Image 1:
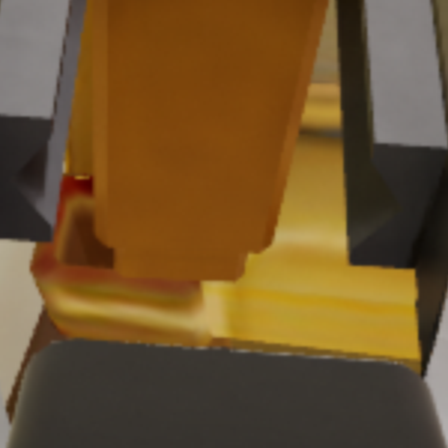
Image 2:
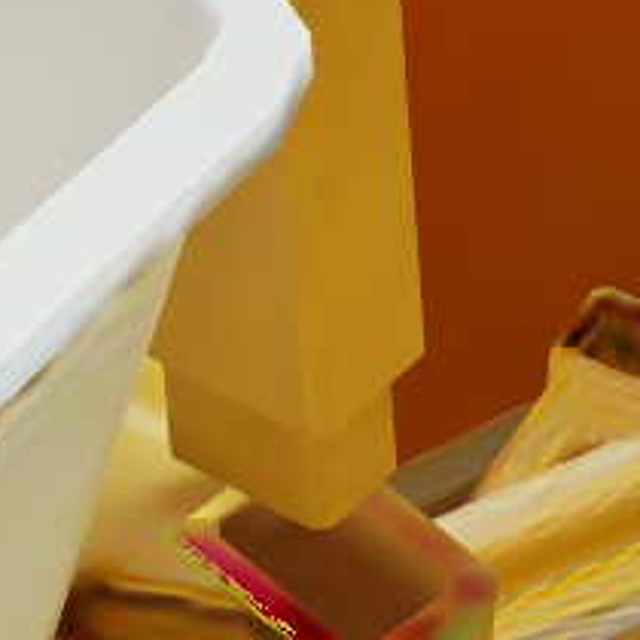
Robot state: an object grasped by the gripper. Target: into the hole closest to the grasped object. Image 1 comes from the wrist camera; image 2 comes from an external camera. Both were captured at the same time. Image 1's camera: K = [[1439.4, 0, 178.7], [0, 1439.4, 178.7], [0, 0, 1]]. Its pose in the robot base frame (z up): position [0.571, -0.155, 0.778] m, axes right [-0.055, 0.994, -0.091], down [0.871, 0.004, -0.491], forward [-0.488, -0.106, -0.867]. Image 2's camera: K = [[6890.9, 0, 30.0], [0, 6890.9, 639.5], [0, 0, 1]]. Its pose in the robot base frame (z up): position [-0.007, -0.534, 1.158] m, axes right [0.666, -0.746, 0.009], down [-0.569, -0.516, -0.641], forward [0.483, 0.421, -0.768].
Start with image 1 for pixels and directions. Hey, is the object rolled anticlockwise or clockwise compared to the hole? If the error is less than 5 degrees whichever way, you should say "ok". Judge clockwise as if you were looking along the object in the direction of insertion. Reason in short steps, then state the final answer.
Across its leading end, its midline runs from (116, 241) to (243, 247)
Matched to the hole, that would run from (117, 233) to (243, 254)
So it's rolled about 8° anticlockwise
Final answer: anticlockwise
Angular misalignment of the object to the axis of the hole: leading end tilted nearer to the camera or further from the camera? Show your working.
Leading end at (180, 244)
50 mm back along its center line: (193, 115)
If it were straight, that would be at (153, 113)
The difference has a component of 9.7 px nearer to the camera
At about 4.88 px/mm, that's 9.7 / 4.88 = 2.0 mm
Its top leans asin(2.0 / 50) = 2° that way, so its leading end points further from the camera
Final answer: further
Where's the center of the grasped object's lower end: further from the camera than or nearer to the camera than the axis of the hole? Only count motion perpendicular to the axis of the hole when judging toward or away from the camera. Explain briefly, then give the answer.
Image 1: leading end at (180, 244), hole at (123, 233)
Image 2: leading end at (282, 456), hole at (333, 556)
Let g be the gap along the axis, d the offset away from image 1's camera, and s the offset to the right in image 1
s ≈ 10.9 mm
In image 1 it looks -5.1 mm out along the axis: 0.47 g + 0.88 d - 0.03 s = -5.1
In image 2 it looks 11.9 mm out along the axis: 0.65 g - 0.71 d + 0.28 s = 11.9
Solving: g = 4.9 mm, d = -8.0 mm
Final answer: nearer
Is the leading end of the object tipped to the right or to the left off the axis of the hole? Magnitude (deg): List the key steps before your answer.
Leading end at (180, 244)
50 mm back along its center line: (193, 115)
If it were straight, that would be at (153, 113)
The difference has a component of 38.1 px to the right
At about 5.77 px/mm, that's 38.1 / 5.77 = 6.6 mm
Its top leans asin(6.6 / 50) = 8° that way, so its leading end points to the left
Final answer: left, 8 degrees
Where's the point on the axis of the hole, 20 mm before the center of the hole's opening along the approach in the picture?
(110, 187)
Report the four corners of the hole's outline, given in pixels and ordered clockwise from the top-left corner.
(68, 191), (193, 204), (180, 277), (51, 263)
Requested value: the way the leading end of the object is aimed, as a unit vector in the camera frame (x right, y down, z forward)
[-0.05, 0.48, 0.87]
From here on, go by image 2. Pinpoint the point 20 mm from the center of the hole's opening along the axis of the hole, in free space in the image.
(340, 448)
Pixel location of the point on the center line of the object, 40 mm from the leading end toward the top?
(260, 214)
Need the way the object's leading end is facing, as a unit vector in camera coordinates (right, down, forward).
[0.09, 0.71, 0.70]
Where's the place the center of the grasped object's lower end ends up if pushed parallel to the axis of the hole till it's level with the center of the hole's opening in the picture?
(281, 482)
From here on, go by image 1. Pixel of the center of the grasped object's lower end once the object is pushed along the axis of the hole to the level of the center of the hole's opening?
(182, 254)
